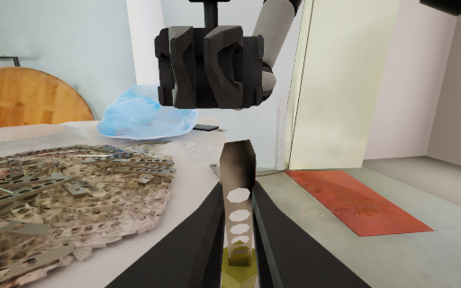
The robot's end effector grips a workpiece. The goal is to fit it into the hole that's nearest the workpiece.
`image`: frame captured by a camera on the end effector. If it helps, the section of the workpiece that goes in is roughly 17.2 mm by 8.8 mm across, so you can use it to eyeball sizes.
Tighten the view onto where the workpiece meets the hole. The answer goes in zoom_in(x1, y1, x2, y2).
zoom_in(190, 188, 290, 288)
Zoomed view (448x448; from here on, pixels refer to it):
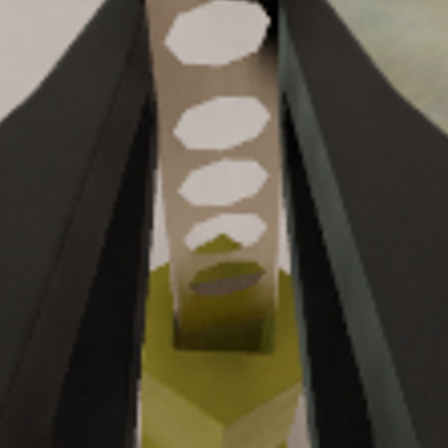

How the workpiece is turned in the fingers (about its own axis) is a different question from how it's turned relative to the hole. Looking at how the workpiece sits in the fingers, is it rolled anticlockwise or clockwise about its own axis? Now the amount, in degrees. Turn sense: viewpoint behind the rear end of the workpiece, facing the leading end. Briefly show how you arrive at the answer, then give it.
Across its leading end, its midline runs from (175,311) to (272,293)
Square in the fingers, that would run from (174,302) to (273,302)
So it's rolled about 10° anticlockwise
=> 10 deg anticlockwise

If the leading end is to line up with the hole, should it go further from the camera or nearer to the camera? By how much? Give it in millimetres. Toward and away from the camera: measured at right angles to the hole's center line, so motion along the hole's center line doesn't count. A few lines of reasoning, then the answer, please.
Leading end at (223,302), hole at (223,322)
Gap along the axis ≈ 3.5 mm
Pushed straight in, it lands at (222,311)
Its miss has a component of 10.7 px further from the camera
Scale that way ≈ 6.0 px/mm
Offset = 10.7 / 6.0 = 1.8 mm
=> 1.8 mm nearer

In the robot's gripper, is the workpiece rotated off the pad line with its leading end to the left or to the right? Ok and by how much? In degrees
0 deg

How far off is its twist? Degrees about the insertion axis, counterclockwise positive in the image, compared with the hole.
+11

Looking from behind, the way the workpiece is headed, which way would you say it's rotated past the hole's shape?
Counterclockwise.

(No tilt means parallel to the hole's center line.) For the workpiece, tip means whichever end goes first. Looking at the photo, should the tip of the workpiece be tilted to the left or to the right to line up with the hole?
To the left.

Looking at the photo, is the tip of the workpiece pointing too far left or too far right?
It's pointing too far right.
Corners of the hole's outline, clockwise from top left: (173,291), (273,296), (276,354), (171,349)
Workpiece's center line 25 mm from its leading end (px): (220,231)
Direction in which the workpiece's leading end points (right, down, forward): [0.05, 0.78, 0.63]
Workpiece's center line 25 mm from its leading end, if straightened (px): (233,234)
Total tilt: 5 deg
